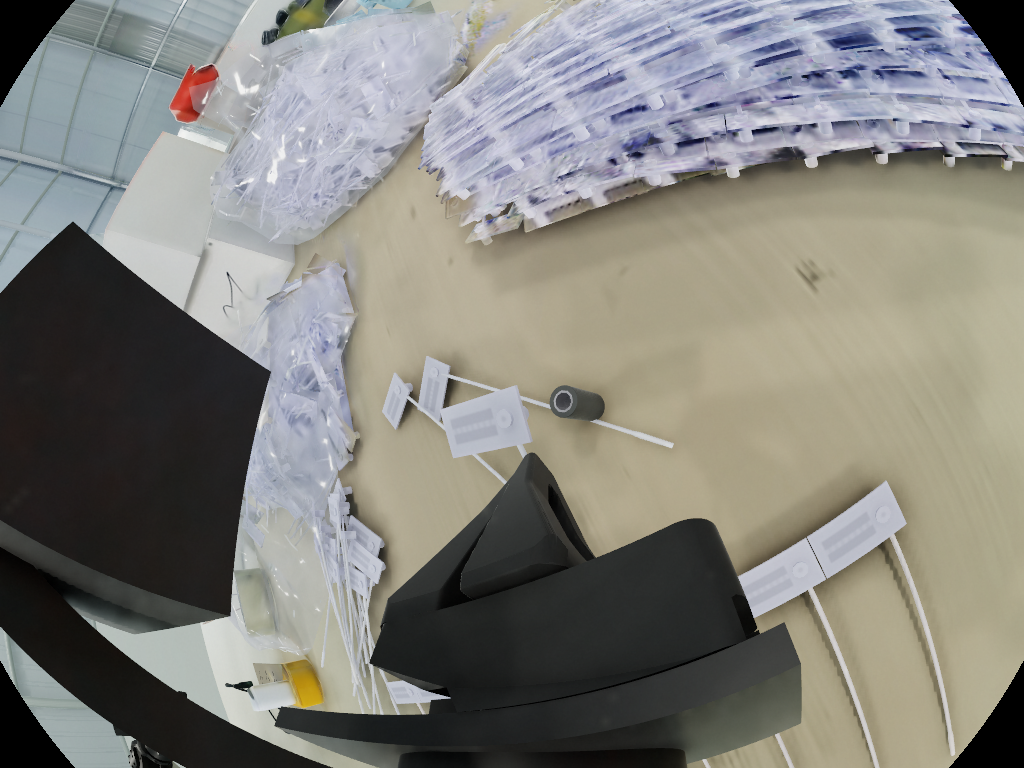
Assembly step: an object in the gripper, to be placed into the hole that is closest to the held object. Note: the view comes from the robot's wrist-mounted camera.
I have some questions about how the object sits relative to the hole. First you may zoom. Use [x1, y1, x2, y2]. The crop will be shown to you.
[500, 340, 610, 450]
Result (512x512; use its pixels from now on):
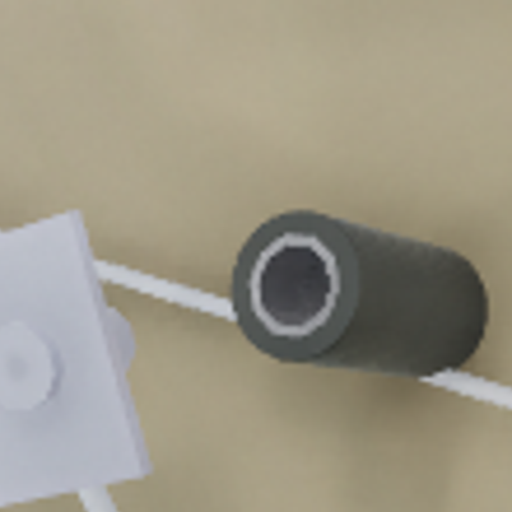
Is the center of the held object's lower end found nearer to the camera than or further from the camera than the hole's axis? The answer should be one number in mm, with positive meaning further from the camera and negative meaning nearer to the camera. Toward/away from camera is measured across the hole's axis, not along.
-1
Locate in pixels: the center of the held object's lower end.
(103, 342)
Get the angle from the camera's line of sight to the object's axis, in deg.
34.5°
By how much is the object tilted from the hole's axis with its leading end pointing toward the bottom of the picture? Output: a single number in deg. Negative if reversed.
-13.3
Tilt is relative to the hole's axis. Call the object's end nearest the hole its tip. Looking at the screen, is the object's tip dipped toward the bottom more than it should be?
No
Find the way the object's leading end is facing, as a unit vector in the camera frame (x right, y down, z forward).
[0.56, -0.10, 0.82]
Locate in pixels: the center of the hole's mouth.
(294, 285)
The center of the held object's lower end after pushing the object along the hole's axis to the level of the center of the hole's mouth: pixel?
(292, 367)
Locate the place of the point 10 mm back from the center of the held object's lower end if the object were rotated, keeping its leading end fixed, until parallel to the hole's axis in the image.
(25, 331)
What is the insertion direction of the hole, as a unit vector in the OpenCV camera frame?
[0.61, 0.14, 0.78]
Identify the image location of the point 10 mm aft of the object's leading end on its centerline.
(31, 363)
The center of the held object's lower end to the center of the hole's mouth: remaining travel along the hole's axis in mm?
30 mm
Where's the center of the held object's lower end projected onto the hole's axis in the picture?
(106, 247)
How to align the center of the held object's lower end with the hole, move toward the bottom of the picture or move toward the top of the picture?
Up
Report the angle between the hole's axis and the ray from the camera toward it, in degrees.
31.1°
